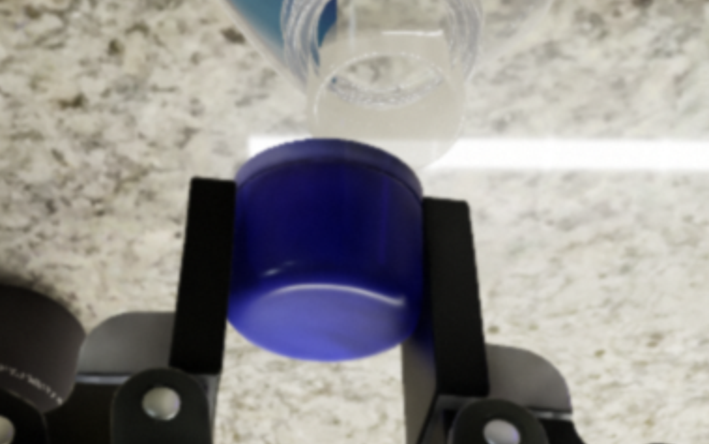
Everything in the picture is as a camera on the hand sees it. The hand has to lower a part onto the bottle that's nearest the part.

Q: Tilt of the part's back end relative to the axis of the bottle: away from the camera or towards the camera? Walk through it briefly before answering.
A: If it were straight, the part would be seen about 41° from end-on
It's seen about 55° from end-on
Its back end leans 55 - 41 = 14° away from the camera, so its leading end points towards the camera
So: away

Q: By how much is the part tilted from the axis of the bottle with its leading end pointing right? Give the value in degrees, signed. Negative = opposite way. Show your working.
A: Leading end at [326, 195]
20 mm back along its center line: [322, 305]
If it were straight, that would be at [324, 284]
The difference has a component of 2.9 px left
At about 6.77 px/mm, that's 2.9 / 6.77 = 0.4 mm
Its back end leans asin(0.4 / 20) = 1° that way, so its leading end points right
So: 1

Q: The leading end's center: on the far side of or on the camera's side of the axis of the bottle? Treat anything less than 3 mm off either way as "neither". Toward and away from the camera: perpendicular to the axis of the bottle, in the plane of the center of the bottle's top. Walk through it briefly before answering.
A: Leading end at [326, 195], bottle at [386, 114]
Gap along the axis ≈ 6.4 mm
Pushed straight on, it lands at [327, 170]
Its miss has a component of 55.3 px away from the camera
Scale that way ≈ 4.92 px/mm
Offset = 55.3 / 4.92 = 11.2 mm
So: far side

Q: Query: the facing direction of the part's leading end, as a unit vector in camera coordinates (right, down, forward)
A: [0.05, -0.82, 0.57]

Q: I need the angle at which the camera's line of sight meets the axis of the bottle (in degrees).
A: 36°

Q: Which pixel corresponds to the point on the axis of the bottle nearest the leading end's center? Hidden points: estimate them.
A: [387, 139]
